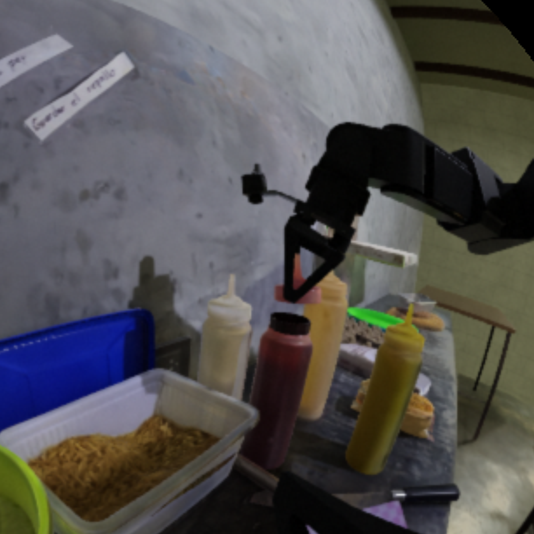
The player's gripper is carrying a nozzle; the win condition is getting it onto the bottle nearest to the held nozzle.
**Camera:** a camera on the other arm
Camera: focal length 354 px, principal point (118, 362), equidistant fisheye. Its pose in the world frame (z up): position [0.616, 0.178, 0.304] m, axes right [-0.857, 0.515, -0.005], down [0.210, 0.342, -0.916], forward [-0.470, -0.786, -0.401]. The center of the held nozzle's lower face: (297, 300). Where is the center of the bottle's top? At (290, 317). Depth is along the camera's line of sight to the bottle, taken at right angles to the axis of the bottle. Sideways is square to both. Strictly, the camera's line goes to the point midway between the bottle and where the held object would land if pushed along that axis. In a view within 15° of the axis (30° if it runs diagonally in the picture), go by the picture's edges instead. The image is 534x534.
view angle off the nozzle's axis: 81°
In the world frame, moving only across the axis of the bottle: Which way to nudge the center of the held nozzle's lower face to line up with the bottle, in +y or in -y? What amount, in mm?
Can't tell exactly from this view: probably between 10 mm -y and 0 mm. A closer look or another angle would help.
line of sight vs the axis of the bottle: 76°
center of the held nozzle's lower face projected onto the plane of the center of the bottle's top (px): (295, 318)
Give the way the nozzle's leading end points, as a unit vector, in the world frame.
[-0.02, 0.12, -0.99]
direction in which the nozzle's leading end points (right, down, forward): [0.08, 0.95, 0.31]
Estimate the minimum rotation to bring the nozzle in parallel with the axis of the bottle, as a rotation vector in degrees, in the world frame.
[-7, -1, 0]
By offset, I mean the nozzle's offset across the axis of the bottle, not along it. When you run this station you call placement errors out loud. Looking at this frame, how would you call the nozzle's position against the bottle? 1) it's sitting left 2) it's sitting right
2
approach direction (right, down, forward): [0.00, 0.92, 0.40]
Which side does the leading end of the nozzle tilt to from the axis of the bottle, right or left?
right
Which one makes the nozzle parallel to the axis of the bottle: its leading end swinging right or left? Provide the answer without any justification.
left
